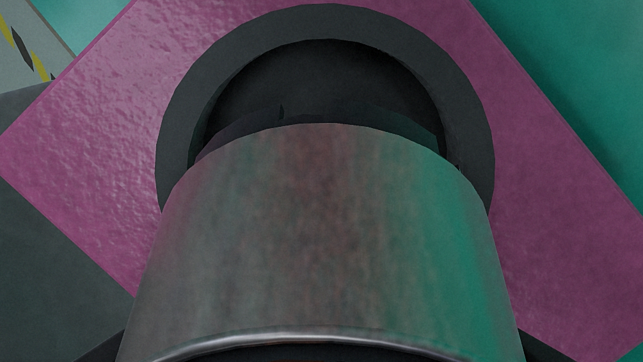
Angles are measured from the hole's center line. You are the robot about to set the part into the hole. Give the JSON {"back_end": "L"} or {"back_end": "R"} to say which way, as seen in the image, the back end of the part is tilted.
{"back_end": "L"}
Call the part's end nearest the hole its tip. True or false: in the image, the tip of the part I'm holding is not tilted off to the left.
True
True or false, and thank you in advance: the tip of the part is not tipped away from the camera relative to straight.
True
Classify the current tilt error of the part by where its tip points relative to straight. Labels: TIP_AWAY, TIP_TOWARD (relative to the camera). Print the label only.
TIP_TOWARD
